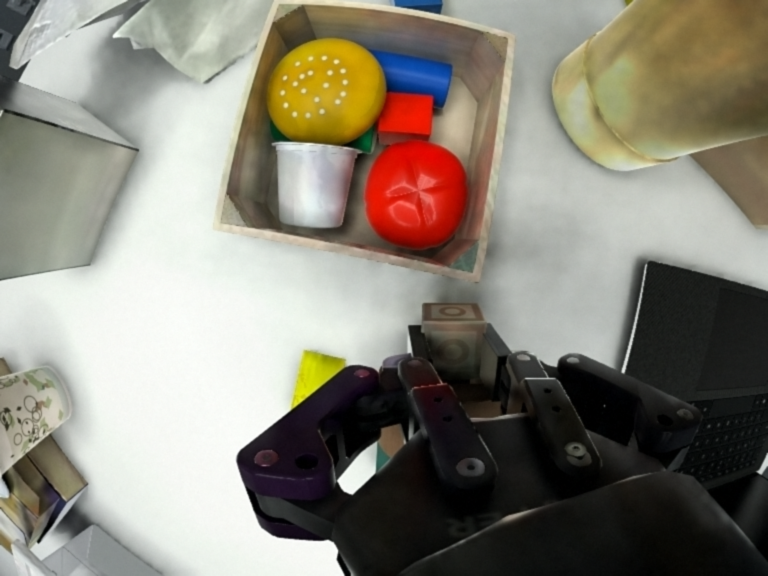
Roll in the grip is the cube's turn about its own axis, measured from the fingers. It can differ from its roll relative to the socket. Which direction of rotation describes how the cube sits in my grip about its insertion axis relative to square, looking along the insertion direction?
Clockwise
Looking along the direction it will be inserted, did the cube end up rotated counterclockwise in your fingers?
No
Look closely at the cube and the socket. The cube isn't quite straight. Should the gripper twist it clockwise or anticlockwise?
anticlockwise
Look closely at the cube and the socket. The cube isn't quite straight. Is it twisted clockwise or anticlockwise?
clockwise
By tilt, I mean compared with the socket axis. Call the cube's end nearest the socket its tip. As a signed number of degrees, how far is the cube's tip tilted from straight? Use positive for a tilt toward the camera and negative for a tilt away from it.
-7°
